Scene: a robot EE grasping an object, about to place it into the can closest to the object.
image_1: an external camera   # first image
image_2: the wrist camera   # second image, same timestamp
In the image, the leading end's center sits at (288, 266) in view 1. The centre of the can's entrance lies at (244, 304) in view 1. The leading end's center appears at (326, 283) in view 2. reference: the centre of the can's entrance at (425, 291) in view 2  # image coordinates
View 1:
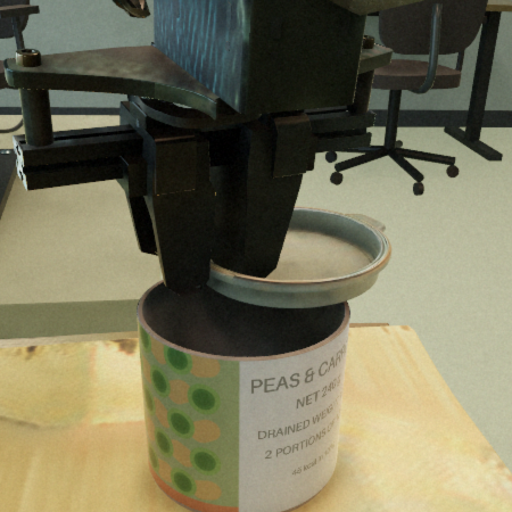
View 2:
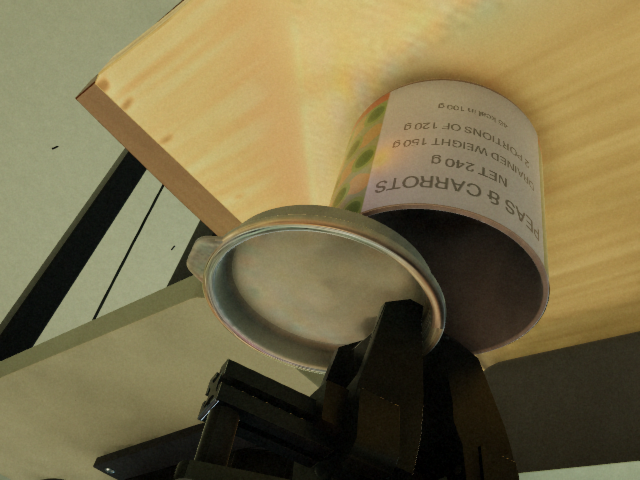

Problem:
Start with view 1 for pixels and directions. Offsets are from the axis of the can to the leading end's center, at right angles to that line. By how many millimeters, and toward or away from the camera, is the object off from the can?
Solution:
23.0 mm away from the camera.

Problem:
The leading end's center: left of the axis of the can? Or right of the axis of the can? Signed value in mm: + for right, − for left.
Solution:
13.4

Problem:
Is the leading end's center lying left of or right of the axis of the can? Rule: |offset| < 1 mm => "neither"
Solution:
Right

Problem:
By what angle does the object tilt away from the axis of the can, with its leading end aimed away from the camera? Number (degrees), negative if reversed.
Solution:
0.9

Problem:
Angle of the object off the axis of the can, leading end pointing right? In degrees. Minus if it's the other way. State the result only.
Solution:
0.7

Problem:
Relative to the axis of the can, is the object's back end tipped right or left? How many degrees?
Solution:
Left, 0.7 deg
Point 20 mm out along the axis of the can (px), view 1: (245, 241)
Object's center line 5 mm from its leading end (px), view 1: (289, 252)
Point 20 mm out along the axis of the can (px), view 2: (417, 353)
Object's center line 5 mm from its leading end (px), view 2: (323, 297)
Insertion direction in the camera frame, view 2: [0.21, -0.71, 0.67]
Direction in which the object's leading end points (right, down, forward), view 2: [0.19, -0.71, 0.67]
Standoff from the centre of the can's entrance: 2.6 mm
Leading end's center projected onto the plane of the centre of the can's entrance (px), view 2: (328, 275)
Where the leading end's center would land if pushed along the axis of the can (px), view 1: (288, 273)
